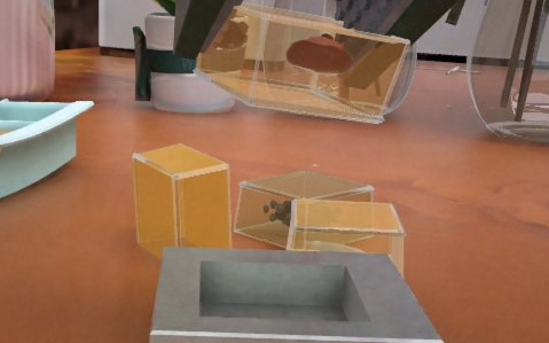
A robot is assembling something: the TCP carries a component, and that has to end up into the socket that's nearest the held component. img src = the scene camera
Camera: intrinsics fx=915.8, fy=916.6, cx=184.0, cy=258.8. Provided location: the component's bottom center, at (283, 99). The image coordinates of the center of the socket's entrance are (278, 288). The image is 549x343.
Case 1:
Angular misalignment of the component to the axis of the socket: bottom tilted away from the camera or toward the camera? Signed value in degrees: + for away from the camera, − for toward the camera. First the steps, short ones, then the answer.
If it were straight, the component would be seen about 83° from end-on
It's seen about 83° from end-on
Its top leans 83 - 83 = 0°
Answer: 0
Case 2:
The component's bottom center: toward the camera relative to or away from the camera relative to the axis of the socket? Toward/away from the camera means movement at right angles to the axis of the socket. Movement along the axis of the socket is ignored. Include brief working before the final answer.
Bottom at (283, 99), socket at (278, 288)
Gap along the axis ≈ 37.5 mm
Pushed straight in, it lands at (272, 282)
Its miss has a component of 5.6 px away from the camera
Scale that way ≈ 1.59 px/mm
Offset = 5.6 / 1.59 = 3.5 mm
Answer: away
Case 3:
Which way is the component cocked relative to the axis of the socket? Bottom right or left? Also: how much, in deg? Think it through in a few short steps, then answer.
Bottom at (283, 99)
10 mm back along its center line: (294, 47)
If it were straight, that would be at (286, 46)
The difference has a component of 8.6 px right
At about 5.29 px/mm, that's 8.6 / 5.29 = 1.6 mm
Its top leans asin(1.6 / 10) = 9° that way, so its bottom points left
Answer: left, 9°
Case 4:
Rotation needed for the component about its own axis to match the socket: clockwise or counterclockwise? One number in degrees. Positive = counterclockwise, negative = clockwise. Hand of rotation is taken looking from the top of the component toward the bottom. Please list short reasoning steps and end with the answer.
Across its bottom, its midline runs from (216, 89) to (346, 108)
Matched to the socket, that would run from (211, 85) to (354, 113)
So it's rolled about 20° counterclockwise
Answer: -20
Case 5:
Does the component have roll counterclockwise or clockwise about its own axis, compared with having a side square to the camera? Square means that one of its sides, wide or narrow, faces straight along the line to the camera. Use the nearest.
counterclockwise
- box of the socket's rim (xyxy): [198, 260, 371, 322]
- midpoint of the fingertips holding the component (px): (277, 15)
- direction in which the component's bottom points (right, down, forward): [-0.19, 0.93, 0.31]
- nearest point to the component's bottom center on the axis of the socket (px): (289, 102)
